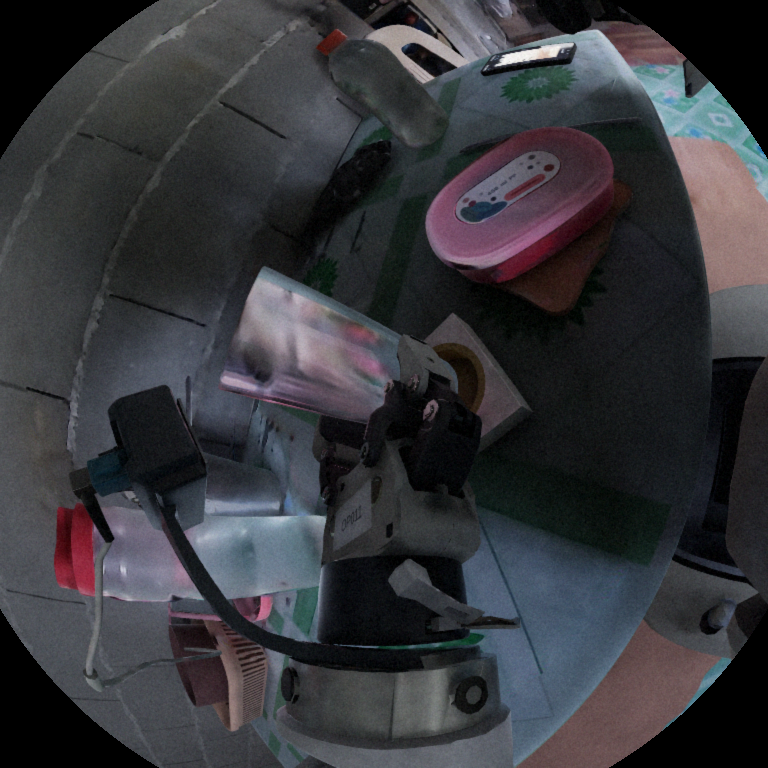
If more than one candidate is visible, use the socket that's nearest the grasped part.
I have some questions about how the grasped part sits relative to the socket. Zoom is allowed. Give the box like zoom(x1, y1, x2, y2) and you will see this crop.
zoom(210, 260, 630, 680)
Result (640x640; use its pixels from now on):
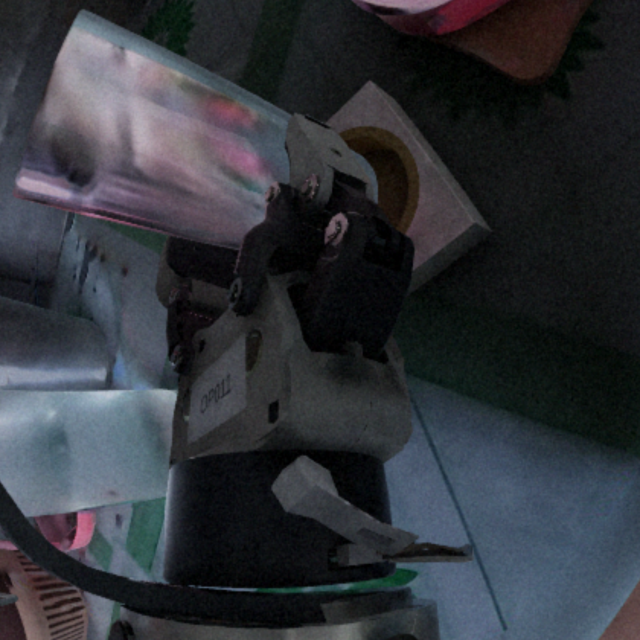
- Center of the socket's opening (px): [354, 194]
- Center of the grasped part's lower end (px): [339, 209]
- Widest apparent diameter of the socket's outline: 120 px
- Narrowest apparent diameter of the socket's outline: 98 px
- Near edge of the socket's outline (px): [404, 212]
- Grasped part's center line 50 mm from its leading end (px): [245, 175]
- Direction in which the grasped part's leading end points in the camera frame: [0.84, 0.30, 0.46]
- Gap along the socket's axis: 12 mm
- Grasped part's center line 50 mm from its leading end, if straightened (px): [265, 185]
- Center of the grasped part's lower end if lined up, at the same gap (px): [340, 188]
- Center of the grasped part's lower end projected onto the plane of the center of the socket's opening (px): [353, 214]
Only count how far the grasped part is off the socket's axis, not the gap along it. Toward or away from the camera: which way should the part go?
Away from the camera
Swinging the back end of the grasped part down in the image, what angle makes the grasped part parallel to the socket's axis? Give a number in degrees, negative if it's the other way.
+1
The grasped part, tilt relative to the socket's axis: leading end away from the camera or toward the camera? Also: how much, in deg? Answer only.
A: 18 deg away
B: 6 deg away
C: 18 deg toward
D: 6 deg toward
C
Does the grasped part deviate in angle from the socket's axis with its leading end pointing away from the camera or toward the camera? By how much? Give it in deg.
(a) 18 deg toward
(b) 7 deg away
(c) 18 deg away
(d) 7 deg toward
a
